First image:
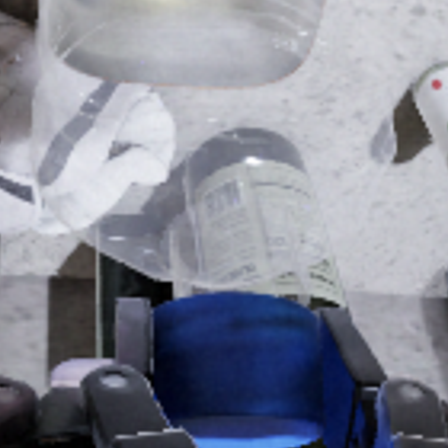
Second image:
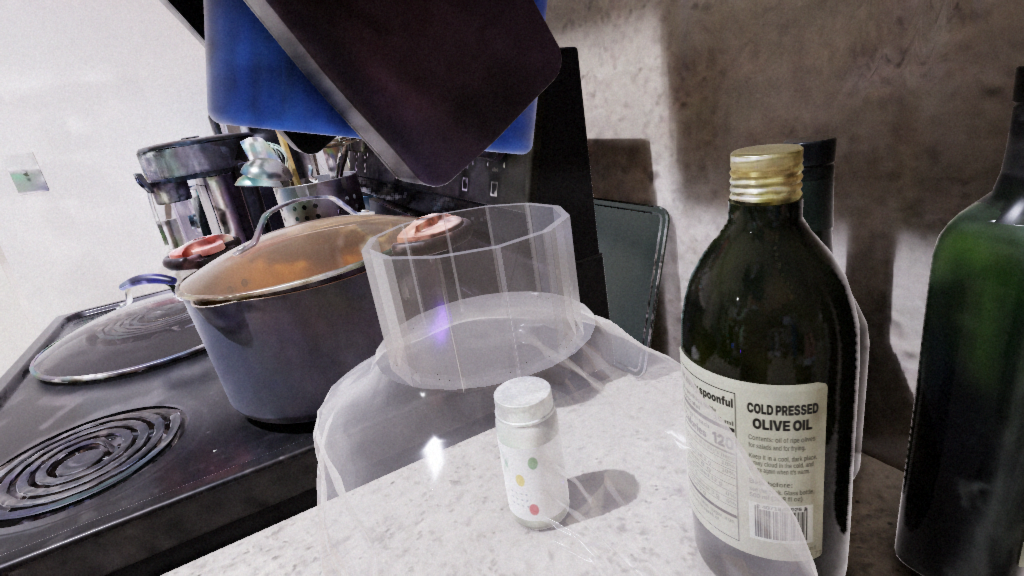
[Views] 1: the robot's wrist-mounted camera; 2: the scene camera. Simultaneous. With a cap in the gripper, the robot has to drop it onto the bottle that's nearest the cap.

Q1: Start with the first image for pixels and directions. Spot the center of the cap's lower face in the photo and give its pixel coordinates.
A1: (228, 325)

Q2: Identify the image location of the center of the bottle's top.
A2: (244, 303)

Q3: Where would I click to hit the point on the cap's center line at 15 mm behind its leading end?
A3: (229, 388)

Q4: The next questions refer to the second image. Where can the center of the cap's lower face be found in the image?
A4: (381, 140)

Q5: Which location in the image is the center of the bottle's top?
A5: (465, 227)

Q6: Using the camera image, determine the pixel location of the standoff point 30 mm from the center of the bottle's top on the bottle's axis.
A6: (431, 42)

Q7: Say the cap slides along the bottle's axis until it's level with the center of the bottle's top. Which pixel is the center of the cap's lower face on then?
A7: (407, 257)

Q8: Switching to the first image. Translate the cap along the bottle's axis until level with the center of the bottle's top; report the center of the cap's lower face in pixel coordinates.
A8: (220, 267)

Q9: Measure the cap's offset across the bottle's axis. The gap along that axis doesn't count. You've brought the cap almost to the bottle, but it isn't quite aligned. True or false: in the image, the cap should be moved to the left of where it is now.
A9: False

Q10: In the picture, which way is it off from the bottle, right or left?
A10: left

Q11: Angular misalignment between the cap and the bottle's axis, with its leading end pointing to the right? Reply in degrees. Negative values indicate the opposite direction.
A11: 7.0

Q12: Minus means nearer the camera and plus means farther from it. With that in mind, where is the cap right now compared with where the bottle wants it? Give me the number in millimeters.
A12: -16.3 mm

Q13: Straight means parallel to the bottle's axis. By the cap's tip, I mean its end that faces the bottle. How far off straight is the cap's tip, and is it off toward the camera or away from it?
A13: 13.6°, toward the camera

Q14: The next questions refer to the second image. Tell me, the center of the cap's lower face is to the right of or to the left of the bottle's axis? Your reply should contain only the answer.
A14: left

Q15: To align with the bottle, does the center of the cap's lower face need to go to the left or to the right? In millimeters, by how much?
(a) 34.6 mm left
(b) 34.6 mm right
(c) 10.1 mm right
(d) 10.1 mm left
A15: c
